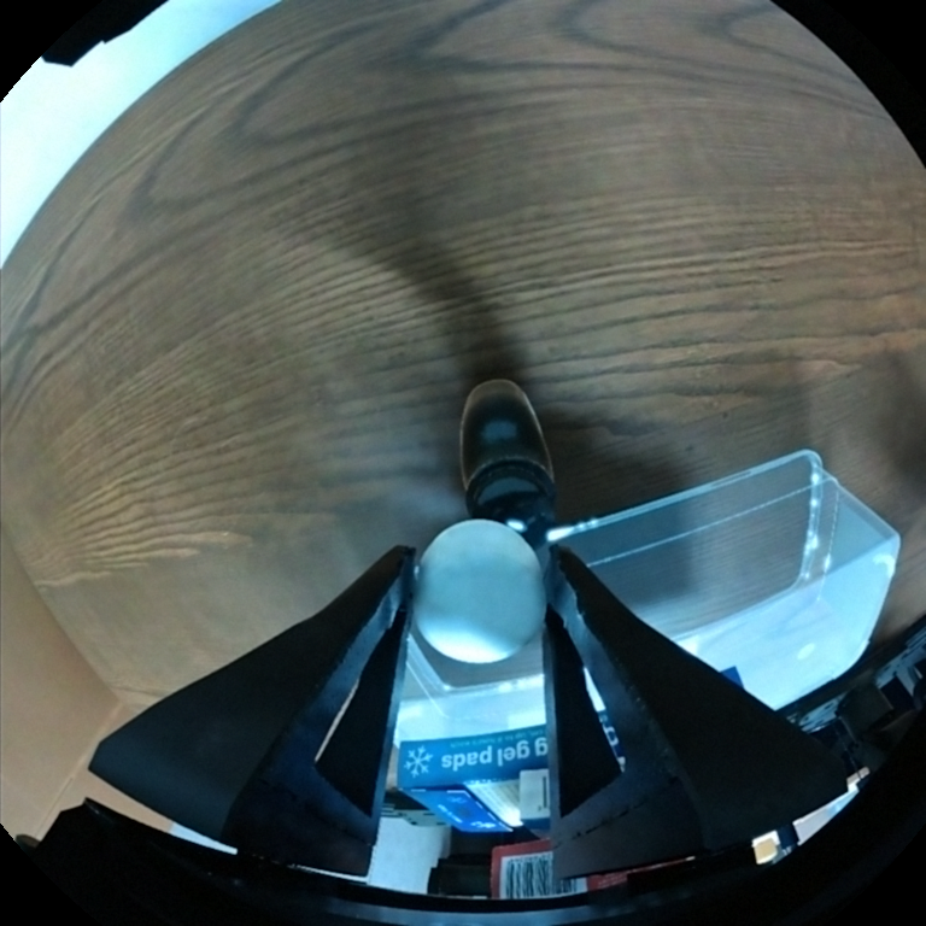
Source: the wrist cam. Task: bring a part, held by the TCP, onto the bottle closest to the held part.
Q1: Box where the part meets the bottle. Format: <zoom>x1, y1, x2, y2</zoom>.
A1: <zoom>340, 410, 580, 650</zoom>
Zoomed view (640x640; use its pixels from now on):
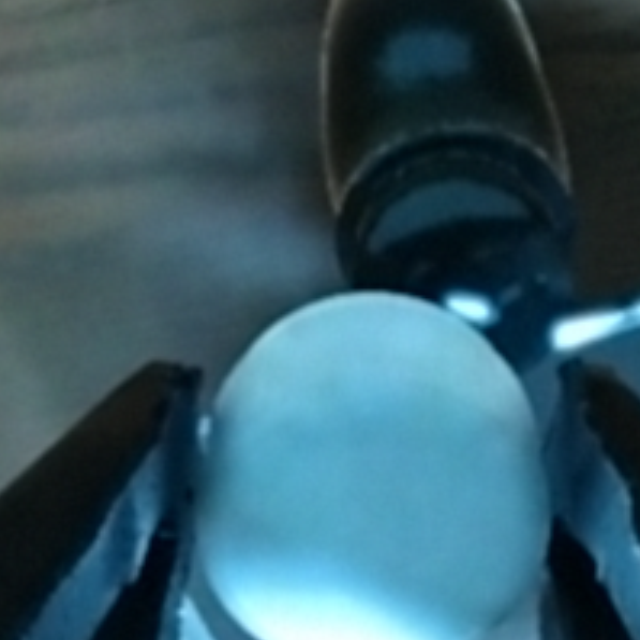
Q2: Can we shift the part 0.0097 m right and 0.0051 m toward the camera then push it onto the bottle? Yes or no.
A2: No. Tilt the part's back end 2° left and 10° away from the camera, pivoting on its leading end. Then make that move, and push it straight on.
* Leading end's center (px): [371, 429]
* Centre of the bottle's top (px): [462, 302]
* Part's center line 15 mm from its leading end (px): [372, 505]
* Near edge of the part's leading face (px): [364, 291]
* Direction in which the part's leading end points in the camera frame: [0.03, -0.19, 0.98]
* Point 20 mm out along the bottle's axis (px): [473, 409]
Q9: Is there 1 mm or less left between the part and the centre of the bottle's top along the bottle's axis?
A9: No
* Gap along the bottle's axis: 0.0158 m
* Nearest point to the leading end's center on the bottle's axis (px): [470, 383]
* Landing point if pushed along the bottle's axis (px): [375, 345]
